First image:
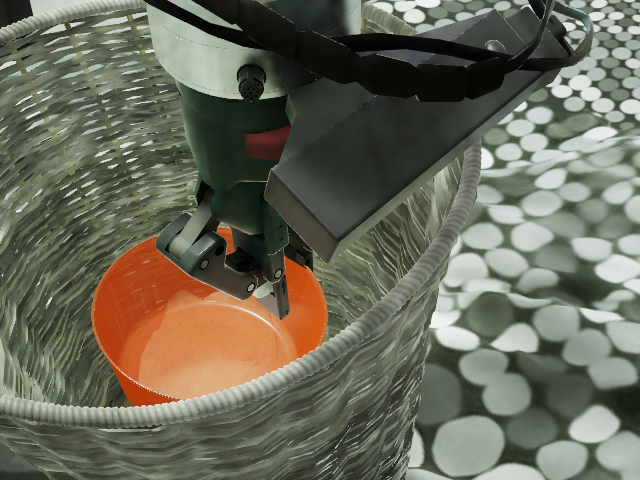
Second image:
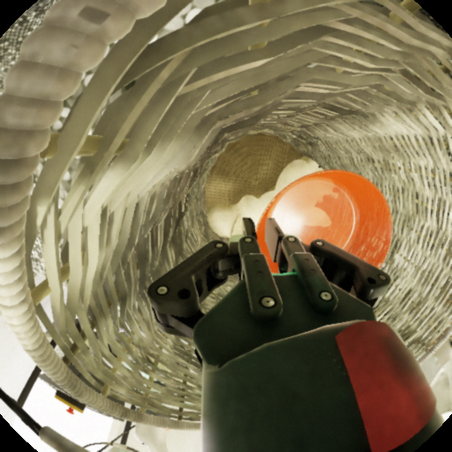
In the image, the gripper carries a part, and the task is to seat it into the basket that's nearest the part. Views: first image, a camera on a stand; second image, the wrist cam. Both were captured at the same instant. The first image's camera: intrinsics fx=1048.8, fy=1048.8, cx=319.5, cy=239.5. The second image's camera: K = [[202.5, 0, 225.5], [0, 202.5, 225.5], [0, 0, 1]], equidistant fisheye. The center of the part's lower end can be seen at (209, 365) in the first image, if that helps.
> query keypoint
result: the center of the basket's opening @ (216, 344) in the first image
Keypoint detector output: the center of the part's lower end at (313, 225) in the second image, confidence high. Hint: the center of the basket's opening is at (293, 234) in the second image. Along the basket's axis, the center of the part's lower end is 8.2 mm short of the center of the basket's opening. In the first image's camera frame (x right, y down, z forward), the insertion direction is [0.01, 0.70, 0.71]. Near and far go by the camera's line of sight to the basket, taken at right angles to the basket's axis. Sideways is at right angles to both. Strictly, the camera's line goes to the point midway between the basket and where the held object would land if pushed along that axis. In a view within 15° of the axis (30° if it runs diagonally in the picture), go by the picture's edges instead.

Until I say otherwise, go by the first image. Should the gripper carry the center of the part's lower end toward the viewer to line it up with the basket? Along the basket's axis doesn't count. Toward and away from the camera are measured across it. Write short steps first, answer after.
The first image: leading end at (209, 365), basket at (216, 344)
The second image: leading end at (313, 225), basket at (293, 234)
Let g be the gap along the axis, d the offset away from the first image's camera, and s the offset to the right in the first image
s ≈ -5.3 mm
In the first image it looks -11.1 mm out along the axis: 0.64 g + 0.77 d + 0.01 s = -11.1
In the second image it looks 21.5 mm across the axis (right is positive): -0.92 d - 0.38 s = 21.5
Solving: g = 8.2 mm, d = -21.2 mm
Final answer: no

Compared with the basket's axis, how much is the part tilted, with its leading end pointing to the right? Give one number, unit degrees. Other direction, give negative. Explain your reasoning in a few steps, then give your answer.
Leading end at (209, 365)
30 mm back along its center line: (210, 329)
If it were straight, that would be at (204, 329)
The difference has a component of 6.0 px to the right
At about 1.95 px/mm, that's 6.0 / 1.95 = 3.1 mm
Its rear end leans asin(3.1 / 30) = 6° that way, so its leading end points to the left
Final answer: -6
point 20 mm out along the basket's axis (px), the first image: (213, 320)
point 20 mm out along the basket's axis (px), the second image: (298, 244)
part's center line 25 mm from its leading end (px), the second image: (321, 237)
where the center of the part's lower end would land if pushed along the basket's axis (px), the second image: (311, 222)
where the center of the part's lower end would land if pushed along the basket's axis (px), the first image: (210, 375)

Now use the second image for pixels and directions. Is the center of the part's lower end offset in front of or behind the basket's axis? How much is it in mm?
in front, 1.0 mm

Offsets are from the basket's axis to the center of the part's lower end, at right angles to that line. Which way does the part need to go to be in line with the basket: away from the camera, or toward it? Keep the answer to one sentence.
It needs to go away from the camera.

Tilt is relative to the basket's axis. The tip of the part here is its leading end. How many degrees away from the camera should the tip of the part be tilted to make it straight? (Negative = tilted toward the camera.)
-6°

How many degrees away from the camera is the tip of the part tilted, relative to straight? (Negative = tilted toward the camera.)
6°
